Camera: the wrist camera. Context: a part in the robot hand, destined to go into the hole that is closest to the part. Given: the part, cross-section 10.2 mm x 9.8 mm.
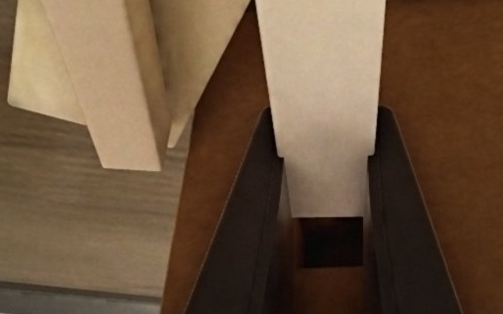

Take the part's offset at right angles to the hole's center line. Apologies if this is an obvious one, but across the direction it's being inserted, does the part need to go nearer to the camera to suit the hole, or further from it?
further
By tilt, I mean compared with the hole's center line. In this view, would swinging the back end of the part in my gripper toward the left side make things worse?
No
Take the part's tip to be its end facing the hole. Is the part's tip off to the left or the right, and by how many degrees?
The left, 5°
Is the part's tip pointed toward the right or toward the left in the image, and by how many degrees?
Toward the left, 5°
